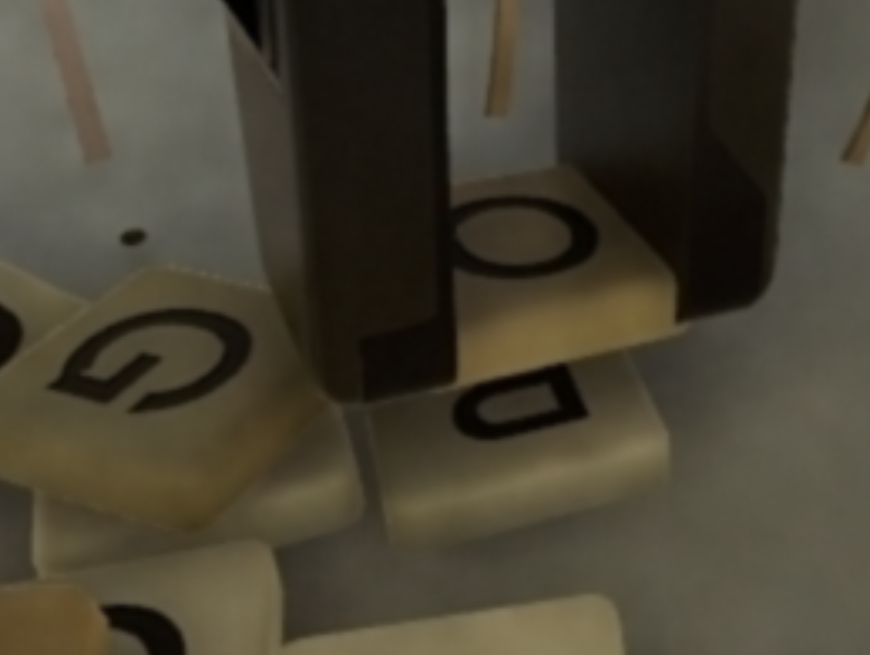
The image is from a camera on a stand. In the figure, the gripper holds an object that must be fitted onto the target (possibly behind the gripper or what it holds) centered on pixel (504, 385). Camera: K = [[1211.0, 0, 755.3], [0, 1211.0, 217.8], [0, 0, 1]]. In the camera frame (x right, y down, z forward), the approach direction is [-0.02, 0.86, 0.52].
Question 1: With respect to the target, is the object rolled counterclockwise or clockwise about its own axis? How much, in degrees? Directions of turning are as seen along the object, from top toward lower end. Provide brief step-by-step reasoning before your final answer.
Across its lower end, its midline runs from (372, 323) to (637, 267)
Matched to the target, that would run from (368, 313) to (644, 276)
So it's rolled about 8° counterclockwise
Answer: 8° counterclockwise
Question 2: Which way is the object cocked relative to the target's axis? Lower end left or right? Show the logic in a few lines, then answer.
Lower end at (511, 294)
10 mm back along its center line: (509, 161)
If it were straight, that would be at (498, 165)
The difference has a component of 11.7 px right
At about 15.92 px/mm, that's 11.7 / 15.92 = 0.7 mm
Its top leans asin(0.7 / 10) = 4° that way, so its lower end points left
Answer: Left
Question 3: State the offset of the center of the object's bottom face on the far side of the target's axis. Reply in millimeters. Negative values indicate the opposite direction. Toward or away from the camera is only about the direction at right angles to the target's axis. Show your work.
Lower end at (511, 294), target at (504, 385)
Gap along the axis ≈ 6.9 mm
Pushed straight on, it lands at (520, 374)
Its miss has a component of 9.5 px to the far side
Scale that way ≈ 8.78 px/mm
Offset = 9.5 / 8.78 = 1.1 mm
Answer: 1.1
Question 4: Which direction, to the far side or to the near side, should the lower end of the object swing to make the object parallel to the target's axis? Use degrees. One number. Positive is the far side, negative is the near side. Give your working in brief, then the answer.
Lower end at (511, 294)
10 mm back along its center line: (509, 161)
If it were straight, that would be at (498, 165)
The difference has a component of 3.4 px to the far side
At about 7.35 px/mm, that's 3.4 / 7.35 = 0.5 mm
Its top leans asin(0.5 / 10) = 3° that way, so its lower end points to the near side
Answer: 3
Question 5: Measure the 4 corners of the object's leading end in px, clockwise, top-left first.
(336, 256), (585, 211), (698, 334), (414, 403)
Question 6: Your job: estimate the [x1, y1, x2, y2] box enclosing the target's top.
[350, 287, 676, 511]
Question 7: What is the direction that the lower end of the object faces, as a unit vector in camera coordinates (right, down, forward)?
[-0.08, 0.88, 0.46]
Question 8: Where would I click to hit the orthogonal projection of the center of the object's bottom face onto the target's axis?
(495, 305)
